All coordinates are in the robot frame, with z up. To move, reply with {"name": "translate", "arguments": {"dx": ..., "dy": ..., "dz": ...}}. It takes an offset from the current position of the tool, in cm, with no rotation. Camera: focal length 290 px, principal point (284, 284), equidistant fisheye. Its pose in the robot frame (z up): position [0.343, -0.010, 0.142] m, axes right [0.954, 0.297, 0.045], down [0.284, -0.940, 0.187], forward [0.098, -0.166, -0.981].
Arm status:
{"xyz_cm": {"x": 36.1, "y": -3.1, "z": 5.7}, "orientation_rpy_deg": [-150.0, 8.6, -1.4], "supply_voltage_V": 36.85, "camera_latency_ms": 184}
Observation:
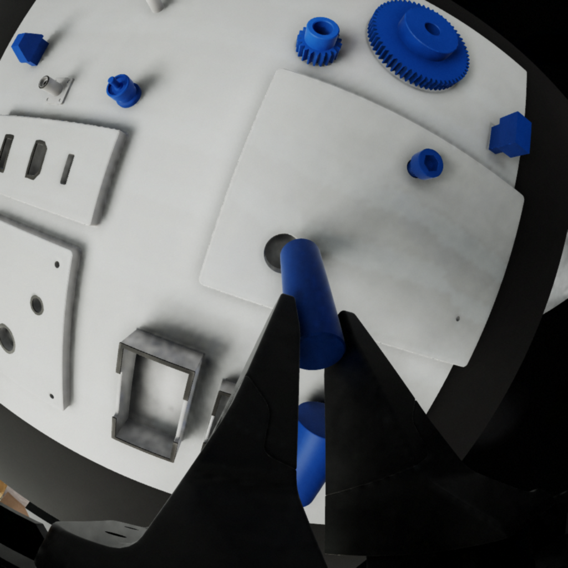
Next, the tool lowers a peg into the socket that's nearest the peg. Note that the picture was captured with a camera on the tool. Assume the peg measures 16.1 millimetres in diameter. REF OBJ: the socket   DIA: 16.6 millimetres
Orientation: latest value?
[-150.0, 8.6, -1.4]
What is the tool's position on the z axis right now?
5.7
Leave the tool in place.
{"name": "translate", "arguments": {"dx": 0.0, "dy": 0.0, "dz": 0.0}}
